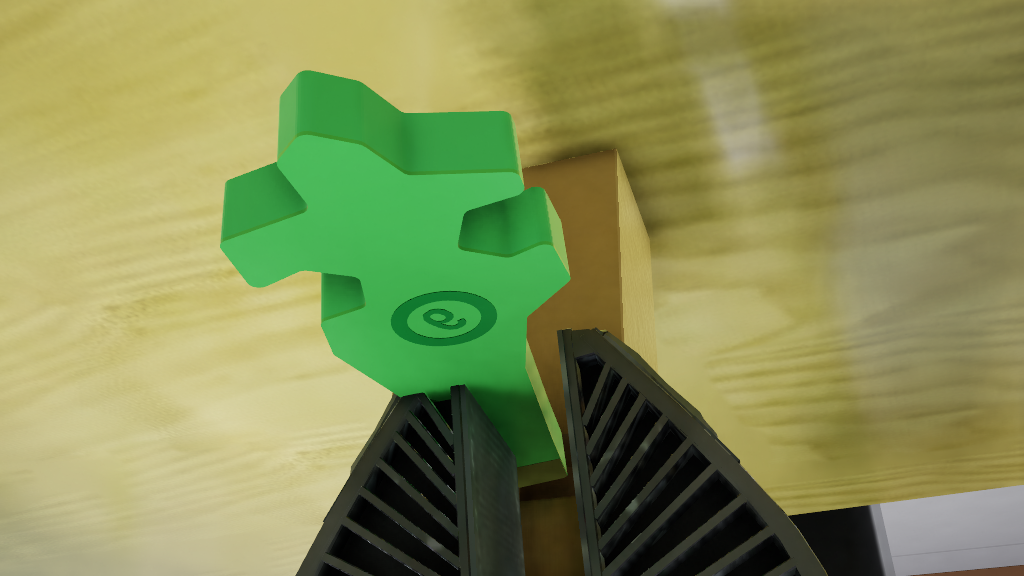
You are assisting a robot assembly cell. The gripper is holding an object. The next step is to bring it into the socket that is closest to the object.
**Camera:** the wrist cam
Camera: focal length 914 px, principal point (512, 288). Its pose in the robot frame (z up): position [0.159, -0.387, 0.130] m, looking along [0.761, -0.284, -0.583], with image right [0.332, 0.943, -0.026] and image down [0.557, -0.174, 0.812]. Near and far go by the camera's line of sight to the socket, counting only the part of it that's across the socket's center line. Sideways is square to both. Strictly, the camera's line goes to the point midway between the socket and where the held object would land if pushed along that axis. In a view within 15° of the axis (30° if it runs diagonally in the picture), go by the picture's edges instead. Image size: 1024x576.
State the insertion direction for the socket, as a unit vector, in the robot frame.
[1.00, 0.00, 0.00]
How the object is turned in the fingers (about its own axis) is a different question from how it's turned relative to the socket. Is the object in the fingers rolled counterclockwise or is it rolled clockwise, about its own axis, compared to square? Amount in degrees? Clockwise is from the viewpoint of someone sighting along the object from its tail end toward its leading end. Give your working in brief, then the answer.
Across its leading end, its midline runs from (486, 473) to (562, 459)
Square in the fingers, that would run from (486, 471) to (562, 461)
So it's rolled about 2° counterclockwise
Answer: Counterclockwise, 2 degrees
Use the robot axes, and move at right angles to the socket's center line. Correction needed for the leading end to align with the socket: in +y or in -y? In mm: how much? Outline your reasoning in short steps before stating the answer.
Move right ≈ 2.3 mm, along [0.00, 0.82, -0.57]
Move away from the camera ≈ 0.0 mm, along [0.00, -0.57, -0.82]
y: 2.3 × 0.82 + 0.0 × -0.57 = 1.9 mm
Answer: +y, 1.9 mm
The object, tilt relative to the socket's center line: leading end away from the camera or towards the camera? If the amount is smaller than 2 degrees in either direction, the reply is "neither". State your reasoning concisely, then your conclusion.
Leading end at (524, 466)
50 mm back along its center line: (441, 310)
If it were straight, that would be at (385, 289)
The difference has a component of 46.4 px towards the camera
At about 6.42 px/mm, that's 46.4 / 6.42 = 7.2 mm
Its tail end leans asin(7.2 / 50) = 8° that way, so its leading end points away from the camera
Answer: Away
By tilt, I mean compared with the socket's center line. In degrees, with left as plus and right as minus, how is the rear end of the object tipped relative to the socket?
-4°
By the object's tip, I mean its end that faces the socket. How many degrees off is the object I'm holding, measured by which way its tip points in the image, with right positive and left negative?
-4°
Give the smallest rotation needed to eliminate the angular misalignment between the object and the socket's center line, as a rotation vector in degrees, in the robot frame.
[0, -4, 8]
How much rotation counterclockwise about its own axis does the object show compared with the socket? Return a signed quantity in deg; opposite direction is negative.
+7
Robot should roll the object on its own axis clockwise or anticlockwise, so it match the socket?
clockwise
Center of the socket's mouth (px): (543, 467)
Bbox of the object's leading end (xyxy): [484, 438, 565, 494]
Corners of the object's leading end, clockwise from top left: (484, 452), (559, 438), (565, 481), (488, 494)
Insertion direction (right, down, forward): [0.33, 0.56, 0.76]
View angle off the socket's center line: 30 degrees
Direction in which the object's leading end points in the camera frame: [0.20, 0.51, 0.84]
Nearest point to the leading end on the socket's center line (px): (536, 457)
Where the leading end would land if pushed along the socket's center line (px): (532, 476)
